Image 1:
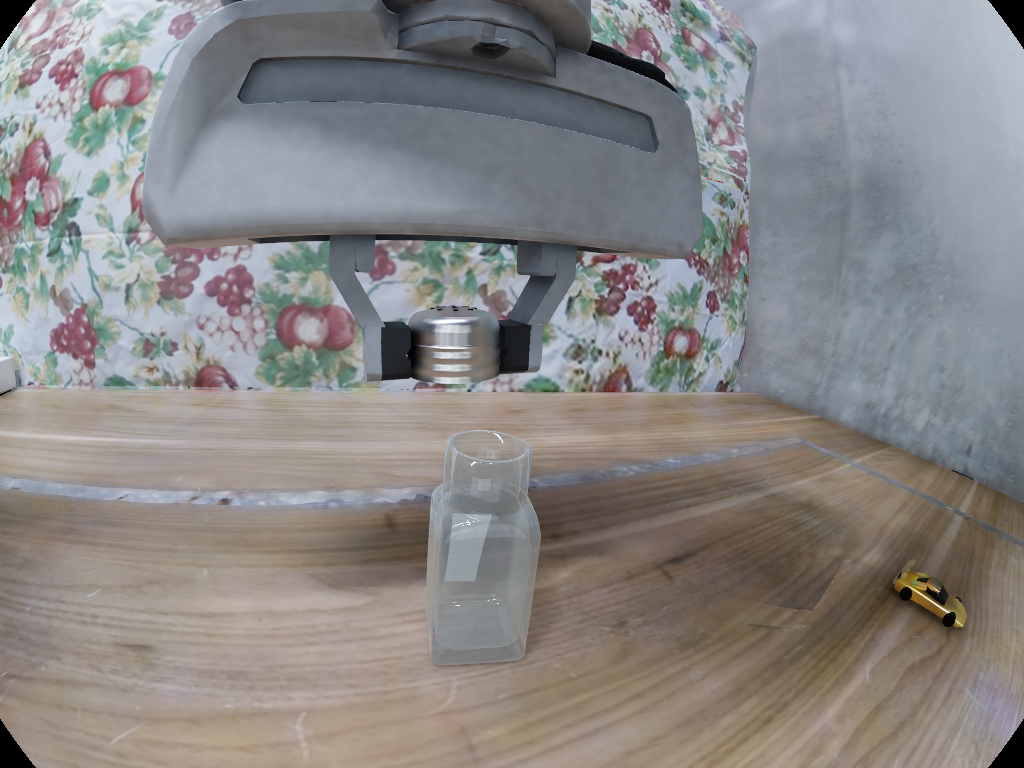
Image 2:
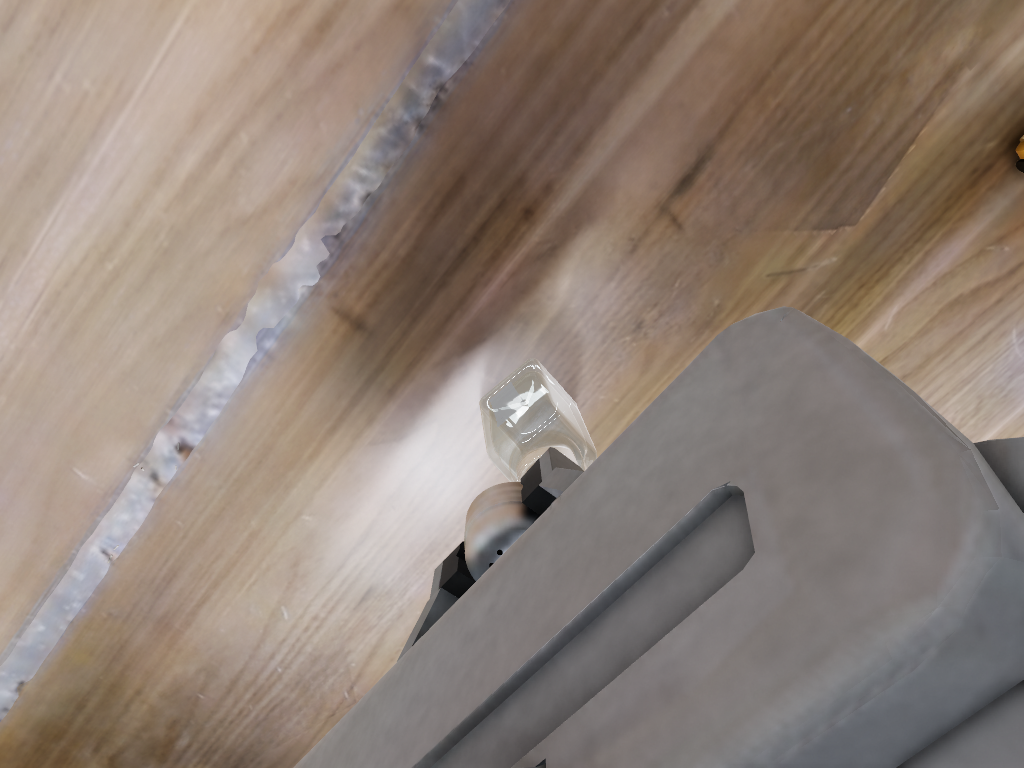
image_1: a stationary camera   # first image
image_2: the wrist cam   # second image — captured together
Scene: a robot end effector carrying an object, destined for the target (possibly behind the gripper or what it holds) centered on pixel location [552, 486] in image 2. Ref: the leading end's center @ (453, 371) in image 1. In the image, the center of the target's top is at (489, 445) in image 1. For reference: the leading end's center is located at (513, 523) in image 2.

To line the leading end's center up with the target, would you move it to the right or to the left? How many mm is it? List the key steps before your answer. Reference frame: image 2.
Leading end at (513, 523), target at (552, 486)
Gap along the axis ≈ 23.1 mm
Pushed straight on, it lands at (509, 490)
Its miss has a component of 42.8 px to the left
Scale that way ≈ 2.62 px/mm
Offset = 42.8 / 2.62 = 16.3 mm
=> right, 16.3 mm

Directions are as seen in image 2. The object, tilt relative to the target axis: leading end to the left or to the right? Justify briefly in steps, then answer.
Leading end at (513, 523)
10 mm back along its center line: (514, 541)
If it were straight, that would be at (515, 540)
The difference has a component of 2.0 px to the left
At about 3.09 px/mm, that's 2.0 / 3.09 = 0.6 mm
Its tail end leans asin(0.6 / 10) = 3° that way, so its leading end points to the right
=> right

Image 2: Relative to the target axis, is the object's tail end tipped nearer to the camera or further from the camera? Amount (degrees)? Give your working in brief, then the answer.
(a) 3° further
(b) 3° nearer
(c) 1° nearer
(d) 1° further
Leading end at (513, 523)
10 mm back along its center line: (514, 541)
If it were straight, that would be at (515, 540)
The difference has a component of 1.3 px further from the camera
At about 2.66 px/mm, that's 1.3 / 2.66 = 0.5 mm
Its tail end leans asin(0.5 / 10) = 3° that way, so its leading end points nearer to the camera
=> a

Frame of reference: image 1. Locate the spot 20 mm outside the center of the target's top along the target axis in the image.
(494, 389)

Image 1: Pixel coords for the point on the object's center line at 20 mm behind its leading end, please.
(453, 313)

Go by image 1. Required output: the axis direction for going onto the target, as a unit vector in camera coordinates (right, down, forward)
[-0.11, 0.97, 0.23]

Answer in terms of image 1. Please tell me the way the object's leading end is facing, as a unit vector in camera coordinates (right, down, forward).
[-0.03, 0.96, 0.26]

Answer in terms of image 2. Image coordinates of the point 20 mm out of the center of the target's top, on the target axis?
(560, 514)

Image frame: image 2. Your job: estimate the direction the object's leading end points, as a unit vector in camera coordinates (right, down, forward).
[-0.02, -0.36, 0.93]

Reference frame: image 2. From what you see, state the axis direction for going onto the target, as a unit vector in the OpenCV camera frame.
[-0.07, -0.31, 0.95]

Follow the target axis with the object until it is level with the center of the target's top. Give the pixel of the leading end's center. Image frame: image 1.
(448, 433)
